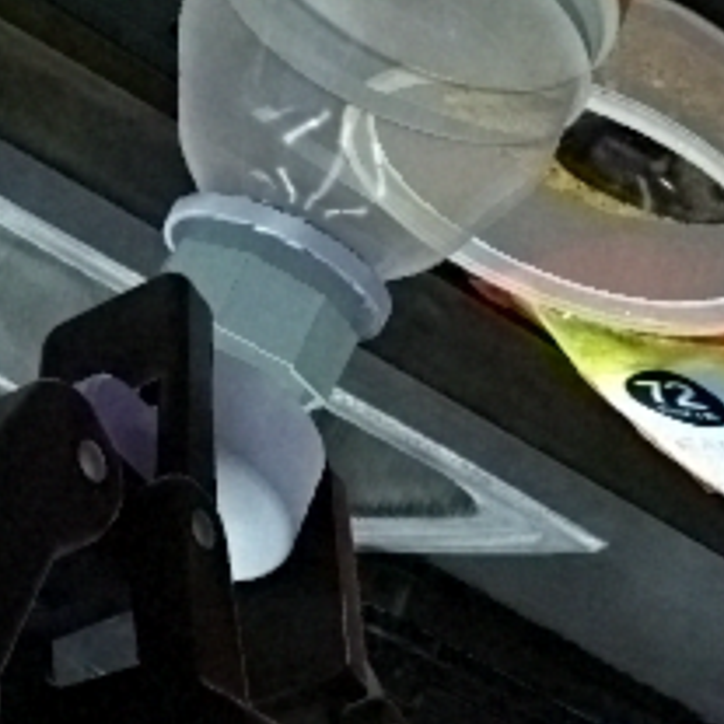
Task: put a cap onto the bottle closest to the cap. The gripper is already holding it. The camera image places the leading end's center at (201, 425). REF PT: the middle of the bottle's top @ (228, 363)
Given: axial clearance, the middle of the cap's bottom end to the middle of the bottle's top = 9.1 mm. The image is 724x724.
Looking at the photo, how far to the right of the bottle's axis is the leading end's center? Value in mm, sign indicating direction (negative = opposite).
0.4
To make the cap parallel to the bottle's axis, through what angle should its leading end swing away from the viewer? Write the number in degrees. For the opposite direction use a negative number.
-23
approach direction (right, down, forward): [0.43, -0.85, 0.30]
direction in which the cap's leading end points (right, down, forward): [0.35, -0.68, 0.65]
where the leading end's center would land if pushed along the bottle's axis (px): (230, 364)
